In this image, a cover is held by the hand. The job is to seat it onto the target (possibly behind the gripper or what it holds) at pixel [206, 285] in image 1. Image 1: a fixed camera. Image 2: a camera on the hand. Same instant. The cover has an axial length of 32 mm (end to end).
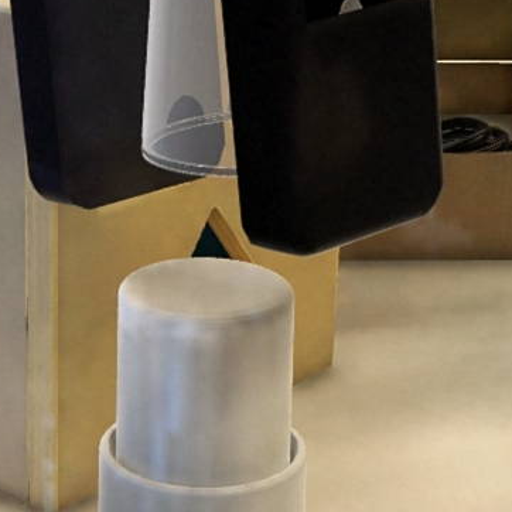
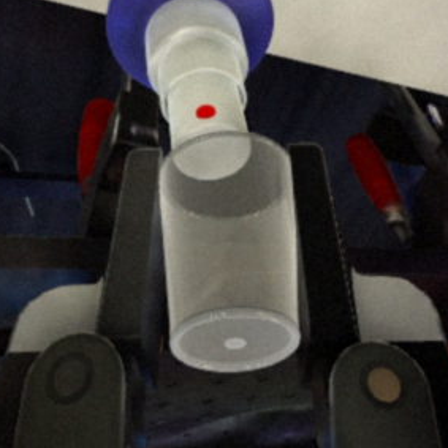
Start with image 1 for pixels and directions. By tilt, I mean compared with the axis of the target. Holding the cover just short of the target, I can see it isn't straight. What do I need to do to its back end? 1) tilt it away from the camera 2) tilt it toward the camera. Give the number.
2
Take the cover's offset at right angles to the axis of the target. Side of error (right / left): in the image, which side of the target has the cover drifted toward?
Right
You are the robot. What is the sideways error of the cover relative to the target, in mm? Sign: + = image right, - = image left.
+6.0 mm
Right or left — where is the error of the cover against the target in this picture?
Right
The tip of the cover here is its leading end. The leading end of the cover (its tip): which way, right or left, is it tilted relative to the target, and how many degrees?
Right, 5°
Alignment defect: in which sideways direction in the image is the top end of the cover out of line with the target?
Left
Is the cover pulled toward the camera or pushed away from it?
pushed
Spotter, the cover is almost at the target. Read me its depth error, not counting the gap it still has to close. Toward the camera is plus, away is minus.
-4.1 mm
